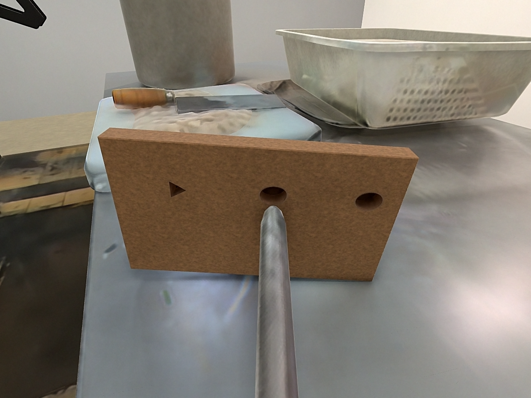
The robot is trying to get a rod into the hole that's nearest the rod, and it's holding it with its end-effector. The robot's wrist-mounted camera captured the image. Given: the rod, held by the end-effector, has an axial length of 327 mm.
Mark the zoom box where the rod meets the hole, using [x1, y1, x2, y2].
[210, 160, 340, 290]
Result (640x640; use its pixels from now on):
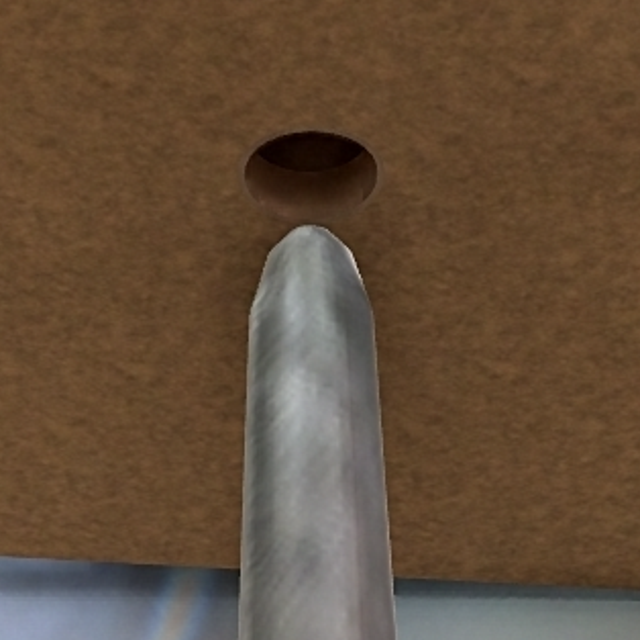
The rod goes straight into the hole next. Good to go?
Not yet. Tilt the rod's tail end 8 degrees to the near side, pivoting on its leading end. Then guide it straight in.
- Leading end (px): [309, 237]
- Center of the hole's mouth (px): [310, 176]
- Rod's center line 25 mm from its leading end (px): [314, 389]
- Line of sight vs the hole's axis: 32 degrees
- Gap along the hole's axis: 13.6 mm
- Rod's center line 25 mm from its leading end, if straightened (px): [313, 366]
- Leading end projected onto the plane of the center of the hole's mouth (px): [308, 179]
